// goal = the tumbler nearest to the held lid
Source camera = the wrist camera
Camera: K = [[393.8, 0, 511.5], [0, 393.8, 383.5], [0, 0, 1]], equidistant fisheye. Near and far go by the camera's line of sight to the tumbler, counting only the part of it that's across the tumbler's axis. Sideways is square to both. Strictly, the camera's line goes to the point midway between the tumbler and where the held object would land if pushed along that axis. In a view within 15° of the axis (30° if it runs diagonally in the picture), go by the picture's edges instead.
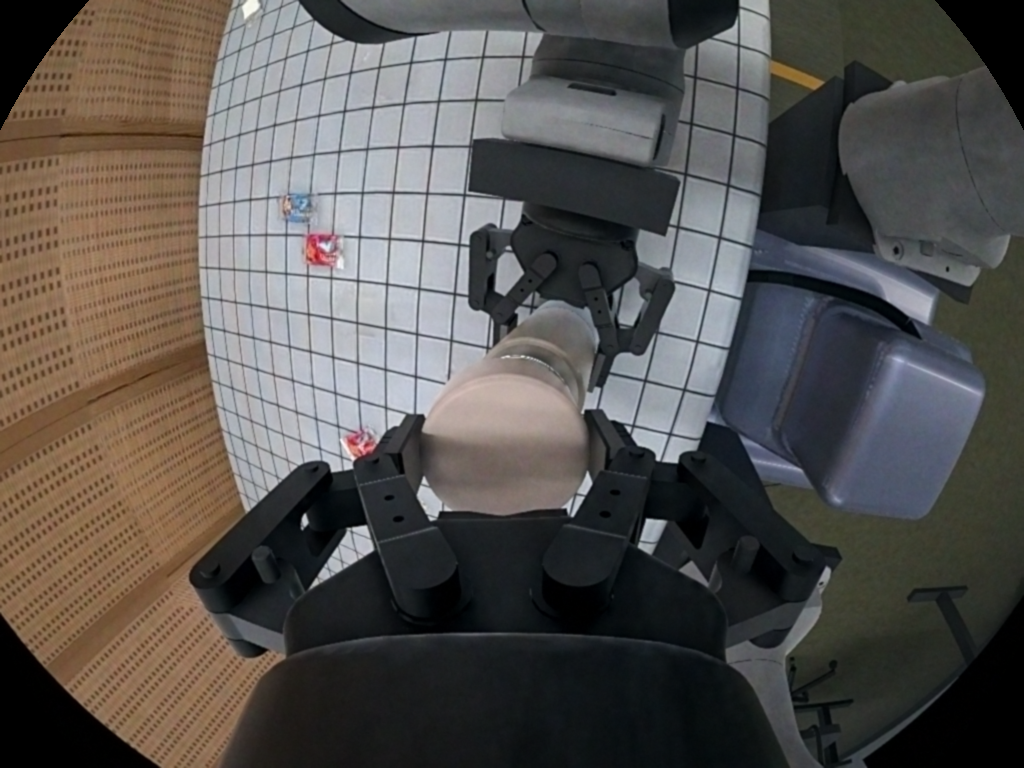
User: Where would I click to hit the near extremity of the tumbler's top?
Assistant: (546, 362)
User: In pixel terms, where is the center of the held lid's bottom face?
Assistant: (504, 431)
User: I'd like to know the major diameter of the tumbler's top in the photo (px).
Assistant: 110 px
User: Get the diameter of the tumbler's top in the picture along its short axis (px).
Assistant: 96 px
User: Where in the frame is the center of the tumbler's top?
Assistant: (519, 407)
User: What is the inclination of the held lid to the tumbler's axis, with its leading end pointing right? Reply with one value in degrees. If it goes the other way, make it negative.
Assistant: -12
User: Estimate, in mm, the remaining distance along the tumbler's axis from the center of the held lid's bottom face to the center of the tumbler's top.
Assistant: 38.4 mm
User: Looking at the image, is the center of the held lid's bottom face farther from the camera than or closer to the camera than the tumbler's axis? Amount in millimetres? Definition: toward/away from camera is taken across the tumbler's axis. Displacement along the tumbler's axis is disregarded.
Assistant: Closer, 7.2 mm
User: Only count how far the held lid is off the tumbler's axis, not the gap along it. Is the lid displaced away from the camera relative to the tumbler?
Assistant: No
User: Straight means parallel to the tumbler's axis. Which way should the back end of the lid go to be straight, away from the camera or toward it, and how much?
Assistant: Away from the camera, 11 degrees.
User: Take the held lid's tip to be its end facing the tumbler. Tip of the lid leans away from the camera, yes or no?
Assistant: Yes
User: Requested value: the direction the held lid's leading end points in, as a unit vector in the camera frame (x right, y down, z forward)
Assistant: [-0.02, -0.30, 0.95]
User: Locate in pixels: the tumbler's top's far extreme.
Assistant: (495, 446)
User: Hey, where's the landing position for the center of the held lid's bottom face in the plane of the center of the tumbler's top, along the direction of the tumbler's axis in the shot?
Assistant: (525, 396)
